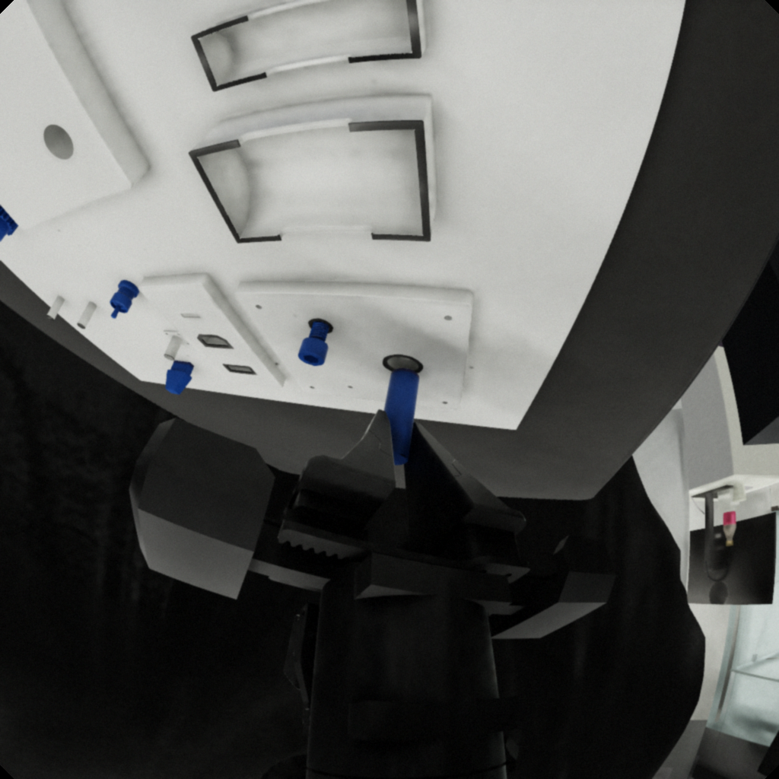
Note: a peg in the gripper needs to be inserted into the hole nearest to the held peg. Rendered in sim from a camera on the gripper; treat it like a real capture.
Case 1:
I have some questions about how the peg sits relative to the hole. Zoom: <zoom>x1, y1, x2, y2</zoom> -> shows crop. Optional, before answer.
<zoom>320, 320, 480, 480</zoom>
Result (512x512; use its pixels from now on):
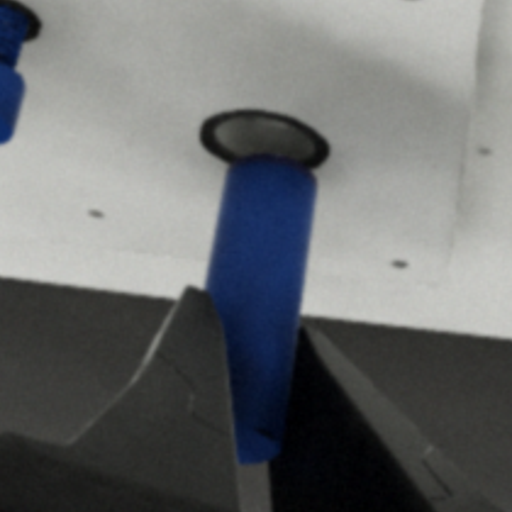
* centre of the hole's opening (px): (264, 143)
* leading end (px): (271, 179)
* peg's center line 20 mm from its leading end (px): (255, 277)
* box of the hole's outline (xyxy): [213, 117, 314, 167]
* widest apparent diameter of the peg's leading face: 94 px
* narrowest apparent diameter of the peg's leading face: 54 px
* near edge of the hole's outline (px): (268, 118)
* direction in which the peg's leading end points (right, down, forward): [0.16, -0.82, 0.55]
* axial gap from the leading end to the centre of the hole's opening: 2 mm
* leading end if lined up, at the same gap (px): (262, 155)
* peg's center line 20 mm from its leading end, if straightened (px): (252, 286)
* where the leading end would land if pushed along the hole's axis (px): (273, 167)
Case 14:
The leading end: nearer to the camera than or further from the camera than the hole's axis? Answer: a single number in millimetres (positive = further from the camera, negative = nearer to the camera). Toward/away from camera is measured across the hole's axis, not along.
+8
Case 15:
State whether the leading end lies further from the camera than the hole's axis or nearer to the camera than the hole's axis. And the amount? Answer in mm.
8 mm further
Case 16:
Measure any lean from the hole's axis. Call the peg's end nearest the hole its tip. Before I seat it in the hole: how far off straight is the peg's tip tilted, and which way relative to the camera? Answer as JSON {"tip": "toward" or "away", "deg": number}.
{"tip": "away", "deg": 9.4}
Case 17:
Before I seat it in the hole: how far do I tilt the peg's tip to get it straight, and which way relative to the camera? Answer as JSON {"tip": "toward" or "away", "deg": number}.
{"tip": "toward", "deg": 9.4}
